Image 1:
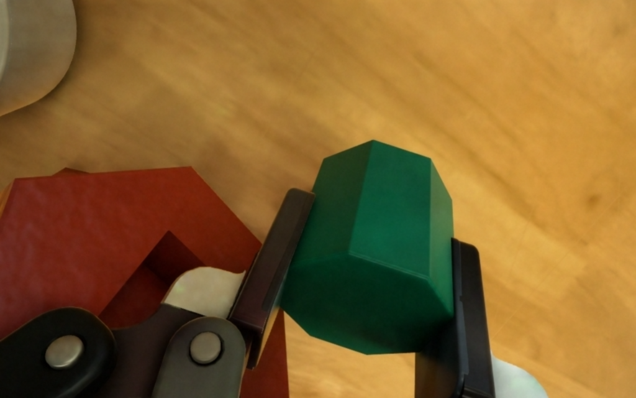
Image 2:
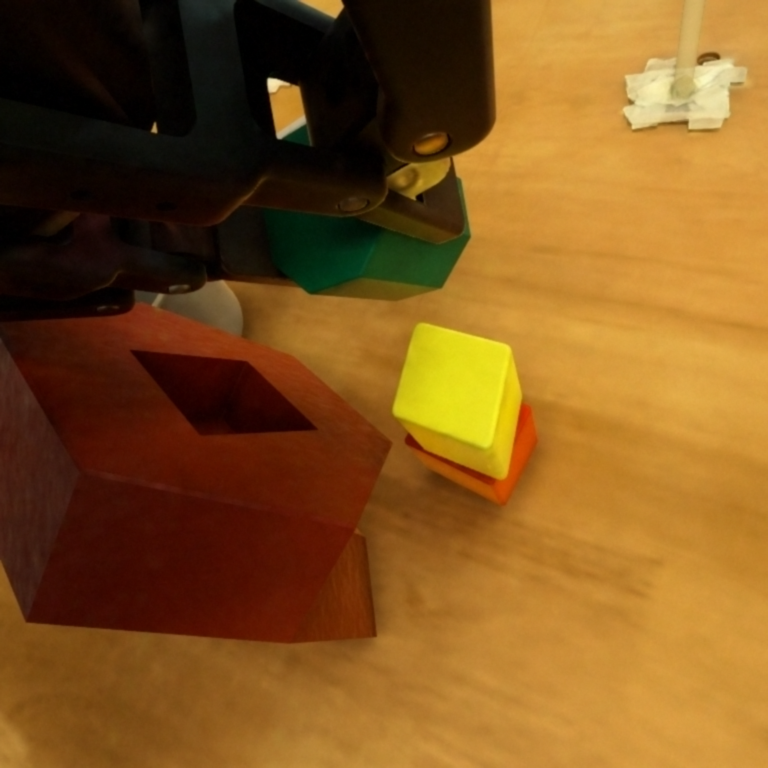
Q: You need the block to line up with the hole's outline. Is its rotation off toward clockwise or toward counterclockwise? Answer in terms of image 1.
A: It's off toward counterclockwise.

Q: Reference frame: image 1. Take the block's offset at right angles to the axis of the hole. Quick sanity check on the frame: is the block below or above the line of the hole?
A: Above

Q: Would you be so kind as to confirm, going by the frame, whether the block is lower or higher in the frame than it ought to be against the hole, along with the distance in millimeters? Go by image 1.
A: Higher, 3.1 mm

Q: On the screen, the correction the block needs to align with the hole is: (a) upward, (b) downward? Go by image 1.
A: (b) downward

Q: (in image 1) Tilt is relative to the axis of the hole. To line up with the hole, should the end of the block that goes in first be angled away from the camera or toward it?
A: toward

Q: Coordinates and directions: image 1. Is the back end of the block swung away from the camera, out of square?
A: No

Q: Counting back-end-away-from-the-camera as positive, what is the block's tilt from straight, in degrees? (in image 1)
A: -2 degrees

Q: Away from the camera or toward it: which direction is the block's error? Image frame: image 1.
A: Away from the camera.

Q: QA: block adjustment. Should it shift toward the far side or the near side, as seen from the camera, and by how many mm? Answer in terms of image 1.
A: Near side, 15.2 mm

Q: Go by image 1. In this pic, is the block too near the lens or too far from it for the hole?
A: Too far

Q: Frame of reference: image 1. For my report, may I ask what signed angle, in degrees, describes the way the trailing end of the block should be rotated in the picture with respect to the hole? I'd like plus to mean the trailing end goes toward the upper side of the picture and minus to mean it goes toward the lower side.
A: +7°
